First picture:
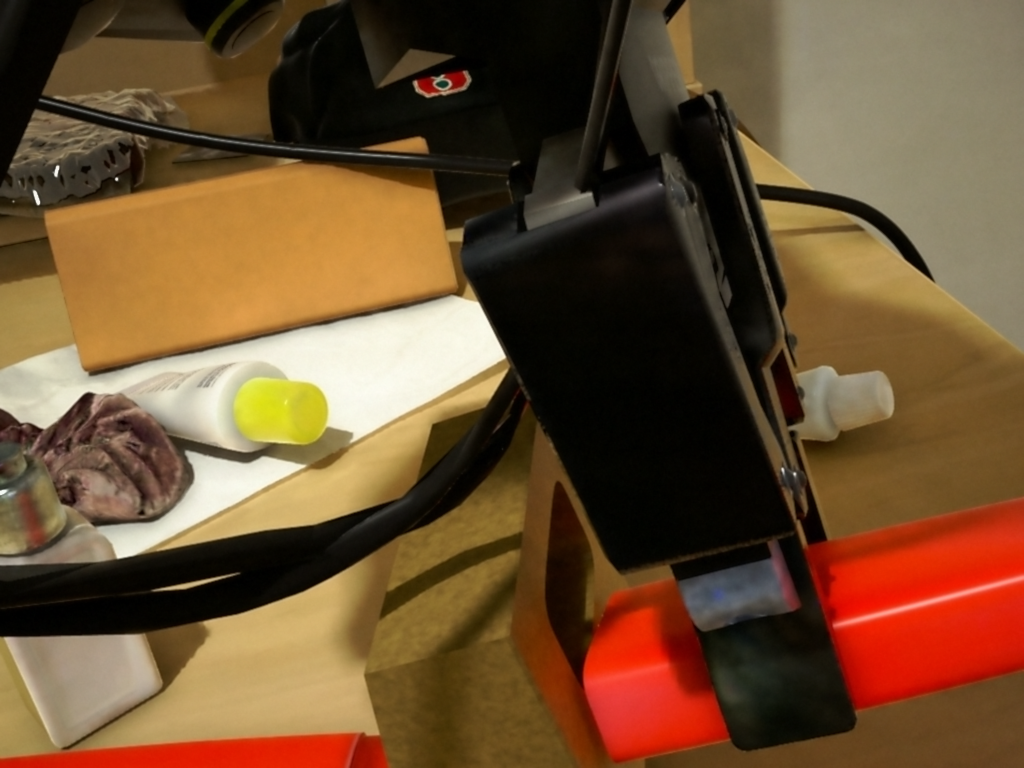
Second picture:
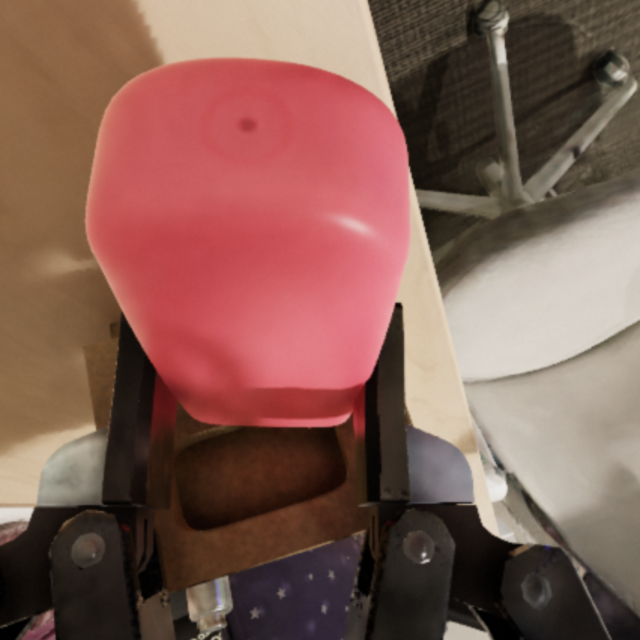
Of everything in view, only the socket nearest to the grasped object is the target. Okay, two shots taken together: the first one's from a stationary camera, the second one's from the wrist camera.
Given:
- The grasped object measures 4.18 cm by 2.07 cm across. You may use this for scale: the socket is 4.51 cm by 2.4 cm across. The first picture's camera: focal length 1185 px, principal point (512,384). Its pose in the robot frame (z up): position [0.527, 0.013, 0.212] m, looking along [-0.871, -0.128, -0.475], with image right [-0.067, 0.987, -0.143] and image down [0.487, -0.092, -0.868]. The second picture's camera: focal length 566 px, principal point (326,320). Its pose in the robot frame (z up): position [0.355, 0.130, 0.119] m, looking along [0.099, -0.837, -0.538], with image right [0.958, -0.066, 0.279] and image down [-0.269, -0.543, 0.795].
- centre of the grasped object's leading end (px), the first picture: (615,671)
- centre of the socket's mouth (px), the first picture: (571,579)
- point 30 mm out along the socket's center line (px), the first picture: (719,539)
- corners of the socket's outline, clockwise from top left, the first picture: (555,467), (595,555), (590,705), (541,609)
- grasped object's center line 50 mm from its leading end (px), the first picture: (871,612)
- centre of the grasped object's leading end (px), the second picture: (271,386)
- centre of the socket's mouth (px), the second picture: (256,464)
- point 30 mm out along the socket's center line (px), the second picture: (242,450)
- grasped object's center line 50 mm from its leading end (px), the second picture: (265,325)
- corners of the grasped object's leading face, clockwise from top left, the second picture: (193,345), (351,351), (351,428), (185,424)
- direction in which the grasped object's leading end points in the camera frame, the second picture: [-0.07, 0.33, 0.94]
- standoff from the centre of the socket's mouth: 2.7 mm
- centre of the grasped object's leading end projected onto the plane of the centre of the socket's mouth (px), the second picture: (271,388)
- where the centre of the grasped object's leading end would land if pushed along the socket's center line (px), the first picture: (602,675)

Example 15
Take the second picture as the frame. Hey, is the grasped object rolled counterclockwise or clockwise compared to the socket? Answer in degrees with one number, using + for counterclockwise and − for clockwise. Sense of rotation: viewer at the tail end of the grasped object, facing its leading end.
-17

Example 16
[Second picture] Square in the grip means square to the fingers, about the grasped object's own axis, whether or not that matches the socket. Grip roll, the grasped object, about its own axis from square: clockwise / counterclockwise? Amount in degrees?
clockwise, 1°

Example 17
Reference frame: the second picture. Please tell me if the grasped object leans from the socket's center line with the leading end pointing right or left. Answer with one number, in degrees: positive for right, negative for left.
-3

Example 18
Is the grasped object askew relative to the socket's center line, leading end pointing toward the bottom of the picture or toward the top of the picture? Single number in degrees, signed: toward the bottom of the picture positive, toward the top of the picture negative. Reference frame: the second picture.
0

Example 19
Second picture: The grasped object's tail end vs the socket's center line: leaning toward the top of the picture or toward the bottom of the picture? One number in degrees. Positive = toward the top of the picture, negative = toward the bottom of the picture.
0

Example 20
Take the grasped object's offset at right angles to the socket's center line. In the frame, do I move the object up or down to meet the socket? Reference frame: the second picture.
down

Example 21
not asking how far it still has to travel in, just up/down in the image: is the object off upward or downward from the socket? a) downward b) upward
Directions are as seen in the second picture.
b

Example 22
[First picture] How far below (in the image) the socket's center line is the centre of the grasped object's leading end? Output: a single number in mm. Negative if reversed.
19.3

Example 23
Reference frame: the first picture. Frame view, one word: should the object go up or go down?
up
